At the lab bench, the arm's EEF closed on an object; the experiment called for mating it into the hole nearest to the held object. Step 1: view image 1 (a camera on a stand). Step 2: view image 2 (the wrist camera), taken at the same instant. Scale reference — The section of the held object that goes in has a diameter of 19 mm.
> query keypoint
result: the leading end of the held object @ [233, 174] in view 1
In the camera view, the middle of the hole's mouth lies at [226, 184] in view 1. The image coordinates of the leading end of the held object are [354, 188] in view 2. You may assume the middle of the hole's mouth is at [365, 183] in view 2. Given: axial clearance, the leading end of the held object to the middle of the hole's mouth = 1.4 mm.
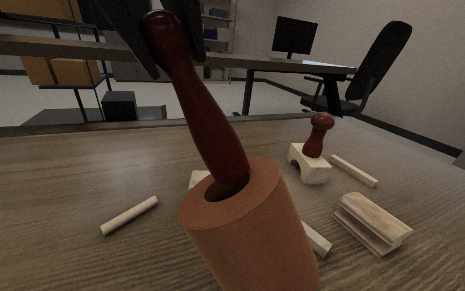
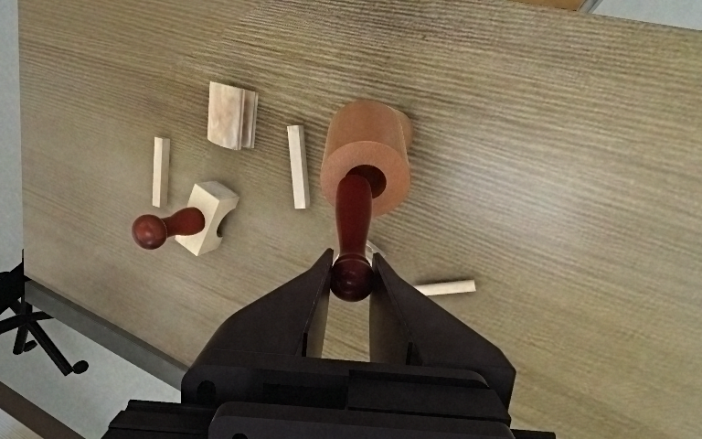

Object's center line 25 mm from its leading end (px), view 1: [209, 126]
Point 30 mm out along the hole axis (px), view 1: [196, 124]
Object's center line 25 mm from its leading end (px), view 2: [353, 217]
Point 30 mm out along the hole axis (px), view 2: [365, 218]
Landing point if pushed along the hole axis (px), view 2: [354, 186]
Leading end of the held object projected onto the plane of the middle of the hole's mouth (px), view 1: [234, 176]
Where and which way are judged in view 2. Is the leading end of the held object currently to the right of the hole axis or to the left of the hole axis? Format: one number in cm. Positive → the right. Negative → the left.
-0.6
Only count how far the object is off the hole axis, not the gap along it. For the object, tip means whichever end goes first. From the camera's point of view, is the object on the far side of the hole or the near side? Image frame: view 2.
The far side
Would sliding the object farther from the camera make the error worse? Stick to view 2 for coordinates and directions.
Yes
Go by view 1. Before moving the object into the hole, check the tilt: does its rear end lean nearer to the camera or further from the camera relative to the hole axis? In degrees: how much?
0 degrees
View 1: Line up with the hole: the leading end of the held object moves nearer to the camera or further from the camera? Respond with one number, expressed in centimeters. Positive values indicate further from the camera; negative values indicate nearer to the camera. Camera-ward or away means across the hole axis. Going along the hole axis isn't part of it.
-0.4
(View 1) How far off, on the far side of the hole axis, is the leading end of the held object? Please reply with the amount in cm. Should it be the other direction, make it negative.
+0.4
